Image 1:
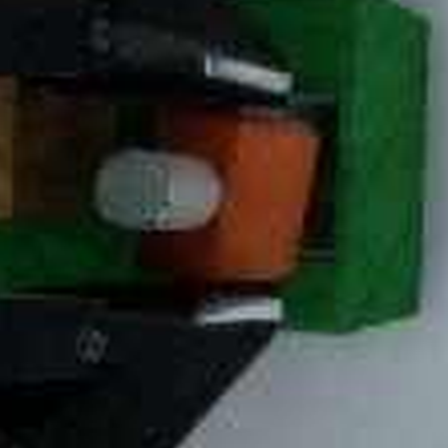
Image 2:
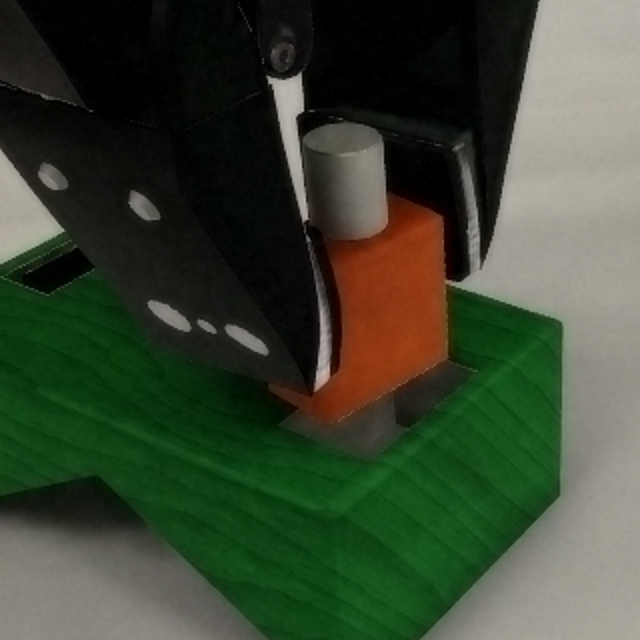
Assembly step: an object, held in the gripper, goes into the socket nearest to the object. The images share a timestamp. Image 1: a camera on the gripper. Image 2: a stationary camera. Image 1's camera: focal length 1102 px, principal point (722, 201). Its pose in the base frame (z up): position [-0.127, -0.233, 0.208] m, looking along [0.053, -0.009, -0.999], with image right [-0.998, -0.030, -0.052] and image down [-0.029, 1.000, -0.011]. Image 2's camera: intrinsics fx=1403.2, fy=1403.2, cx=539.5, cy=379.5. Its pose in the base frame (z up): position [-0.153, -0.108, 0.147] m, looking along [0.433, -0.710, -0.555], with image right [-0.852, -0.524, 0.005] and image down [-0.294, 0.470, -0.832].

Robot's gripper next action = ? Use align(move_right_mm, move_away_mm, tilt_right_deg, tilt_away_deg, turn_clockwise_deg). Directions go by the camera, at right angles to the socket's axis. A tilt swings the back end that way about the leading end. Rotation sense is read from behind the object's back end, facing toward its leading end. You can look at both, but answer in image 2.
align(2.4, 2.5, 0, 0, -10)

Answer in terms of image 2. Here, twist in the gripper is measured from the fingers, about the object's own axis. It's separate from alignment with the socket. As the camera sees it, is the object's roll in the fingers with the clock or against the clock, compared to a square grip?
with the clock

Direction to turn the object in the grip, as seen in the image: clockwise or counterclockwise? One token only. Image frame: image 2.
counterclockwise
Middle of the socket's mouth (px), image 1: (283, 174)
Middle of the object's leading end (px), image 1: (268, 195)
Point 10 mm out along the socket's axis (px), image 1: (253, 171)
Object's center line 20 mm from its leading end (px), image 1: (201, 192)
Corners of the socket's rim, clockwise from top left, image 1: (235, 90), (336, 92), (330, 258), (229, 255)
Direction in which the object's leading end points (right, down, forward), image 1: [0.06, 0.01, 1.00]
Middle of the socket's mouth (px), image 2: (380, 392)
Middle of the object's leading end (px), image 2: (361, 379)
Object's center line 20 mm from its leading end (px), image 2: (351, 251)
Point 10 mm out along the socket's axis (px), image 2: (376, 332)
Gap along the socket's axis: 4 mm
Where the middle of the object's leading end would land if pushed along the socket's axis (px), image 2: (363, 404)
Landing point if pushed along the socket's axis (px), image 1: (280, 196)
